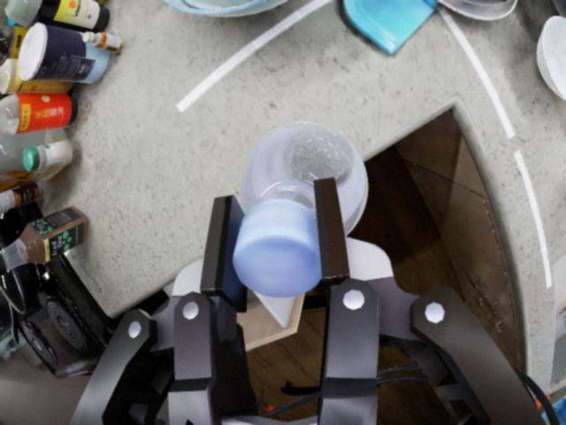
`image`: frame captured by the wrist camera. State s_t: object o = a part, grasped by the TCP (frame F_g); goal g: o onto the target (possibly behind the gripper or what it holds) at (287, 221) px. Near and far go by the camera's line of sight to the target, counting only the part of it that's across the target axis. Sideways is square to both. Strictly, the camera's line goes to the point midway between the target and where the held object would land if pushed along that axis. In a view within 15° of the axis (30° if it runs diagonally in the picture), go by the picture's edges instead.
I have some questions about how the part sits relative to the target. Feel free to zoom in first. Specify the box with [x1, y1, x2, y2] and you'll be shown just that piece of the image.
[230, 160, 360, 290]
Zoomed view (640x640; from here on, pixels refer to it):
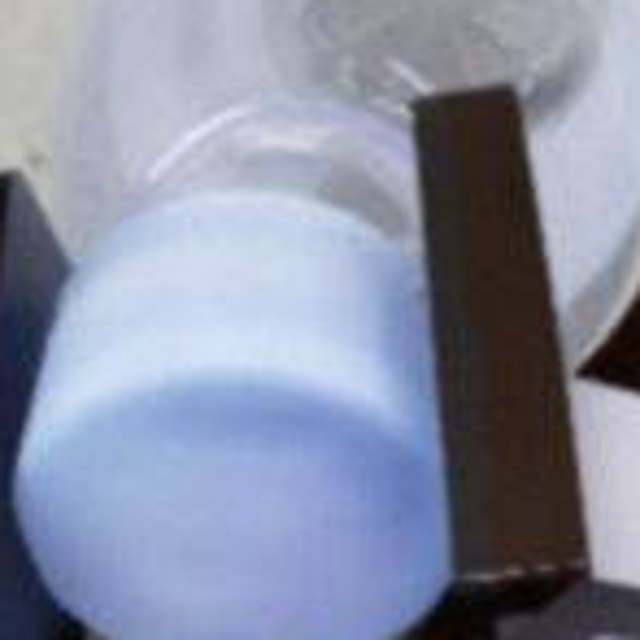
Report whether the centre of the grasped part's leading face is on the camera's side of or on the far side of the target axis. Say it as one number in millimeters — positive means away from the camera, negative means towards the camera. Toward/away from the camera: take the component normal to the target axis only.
+2.9
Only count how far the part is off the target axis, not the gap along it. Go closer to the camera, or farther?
Closer.
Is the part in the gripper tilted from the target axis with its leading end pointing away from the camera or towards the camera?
towards
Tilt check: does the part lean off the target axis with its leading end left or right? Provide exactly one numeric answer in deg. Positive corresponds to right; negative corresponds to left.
-13
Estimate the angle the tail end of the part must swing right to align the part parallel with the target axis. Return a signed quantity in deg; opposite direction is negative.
-13
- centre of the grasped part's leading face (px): (252, 362)
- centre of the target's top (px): (282, 303)
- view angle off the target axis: 21°
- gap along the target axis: 6.0 mm
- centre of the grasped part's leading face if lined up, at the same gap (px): (269, 329)
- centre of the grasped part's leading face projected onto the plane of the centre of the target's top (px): (266, 333)
